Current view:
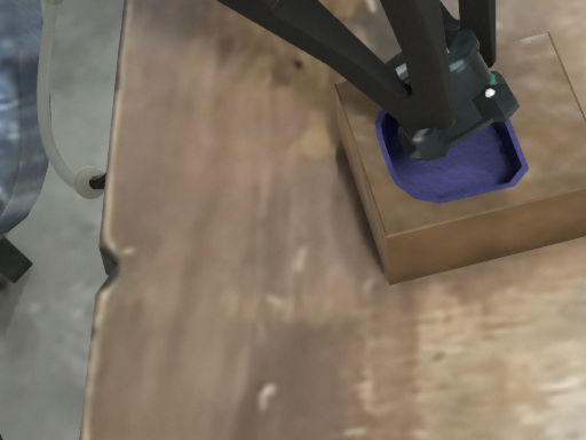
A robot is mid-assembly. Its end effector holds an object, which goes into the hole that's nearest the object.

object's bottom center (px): [457, 119]
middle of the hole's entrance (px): [448, 143]
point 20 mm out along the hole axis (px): [447, 102]
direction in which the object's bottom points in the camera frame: [0.50, 0.76, 0.41]
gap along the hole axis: 13 mm
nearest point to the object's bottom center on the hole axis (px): [448, 116]
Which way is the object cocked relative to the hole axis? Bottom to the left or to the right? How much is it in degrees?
right, 26°
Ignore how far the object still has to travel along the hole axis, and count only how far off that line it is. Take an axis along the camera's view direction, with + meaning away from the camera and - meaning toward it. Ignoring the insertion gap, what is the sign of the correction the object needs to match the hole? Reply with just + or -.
+
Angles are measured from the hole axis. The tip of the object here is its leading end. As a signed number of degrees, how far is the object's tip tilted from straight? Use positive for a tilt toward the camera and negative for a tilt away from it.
+25°
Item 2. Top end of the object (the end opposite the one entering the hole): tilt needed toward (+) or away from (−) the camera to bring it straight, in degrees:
25°
